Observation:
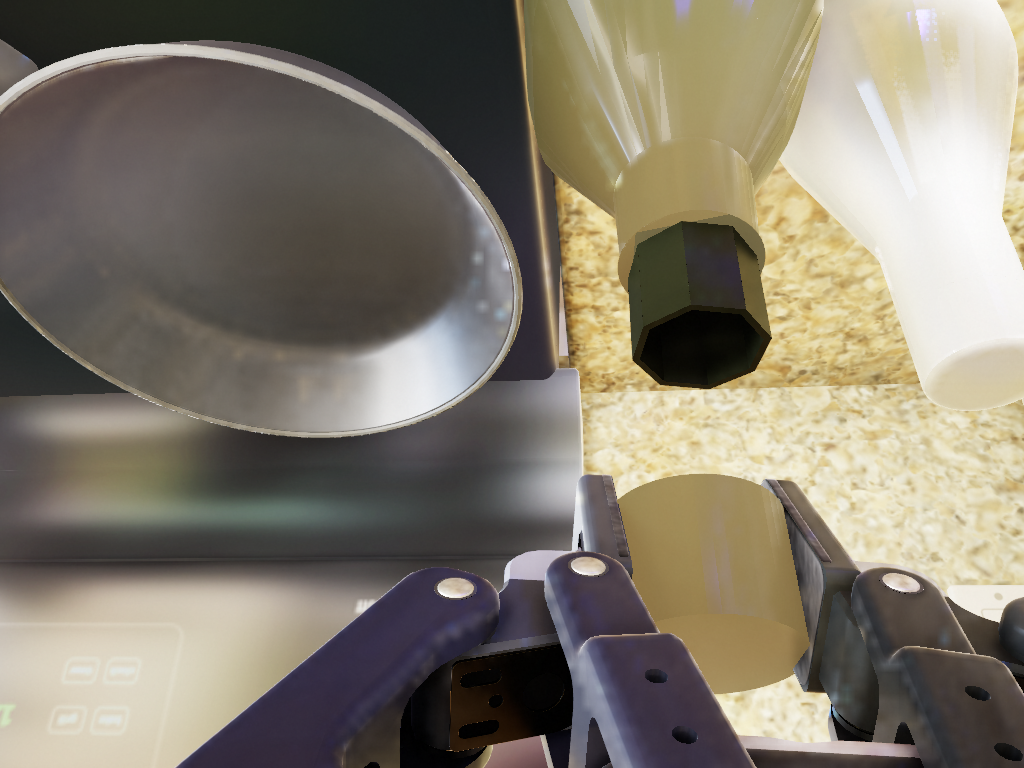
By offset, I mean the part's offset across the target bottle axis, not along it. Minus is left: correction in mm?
5 mm

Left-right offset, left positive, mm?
5 mm

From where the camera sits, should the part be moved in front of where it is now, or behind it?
in front

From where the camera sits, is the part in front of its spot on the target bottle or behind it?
behind

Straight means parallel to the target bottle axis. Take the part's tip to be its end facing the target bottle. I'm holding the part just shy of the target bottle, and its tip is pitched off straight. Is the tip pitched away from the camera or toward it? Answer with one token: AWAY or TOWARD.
AWAY

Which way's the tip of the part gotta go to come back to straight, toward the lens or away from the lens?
Toward
